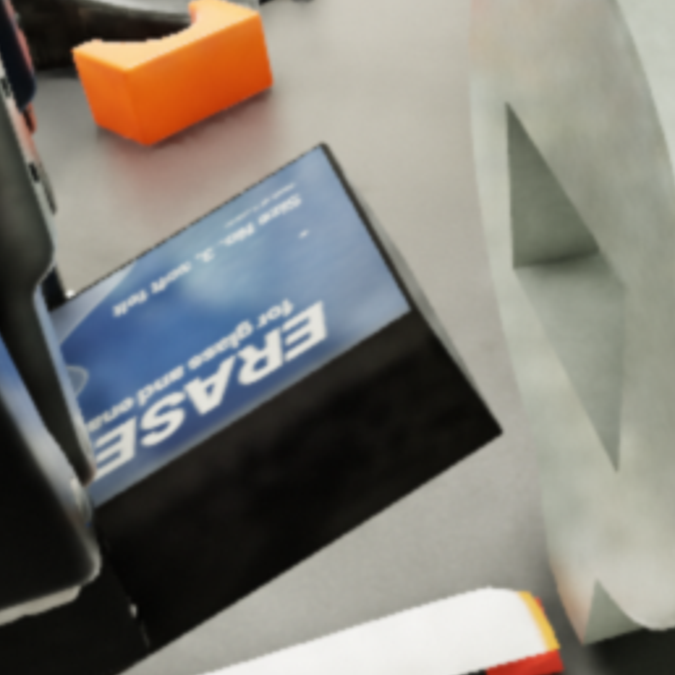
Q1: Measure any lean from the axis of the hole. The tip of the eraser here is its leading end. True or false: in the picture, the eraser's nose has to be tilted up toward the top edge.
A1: False
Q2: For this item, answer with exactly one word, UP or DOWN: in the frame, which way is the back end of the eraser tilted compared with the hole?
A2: DOWN
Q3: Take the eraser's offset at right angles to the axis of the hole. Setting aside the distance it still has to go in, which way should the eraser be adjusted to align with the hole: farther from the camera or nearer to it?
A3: Nearer
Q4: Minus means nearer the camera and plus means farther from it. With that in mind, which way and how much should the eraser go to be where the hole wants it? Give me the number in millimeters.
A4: -5.5 mm
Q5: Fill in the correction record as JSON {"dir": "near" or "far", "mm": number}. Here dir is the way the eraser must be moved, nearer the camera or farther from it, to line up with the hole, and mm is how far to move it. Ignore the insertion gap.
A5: {"dir": "near", "mm": 5.5}
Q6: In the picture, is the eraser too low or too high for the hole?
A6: It's too high in the picture.
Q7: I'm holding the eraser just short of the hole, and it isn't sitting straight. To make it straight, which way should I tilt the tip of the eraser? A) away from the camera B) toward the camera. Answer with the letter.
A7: A
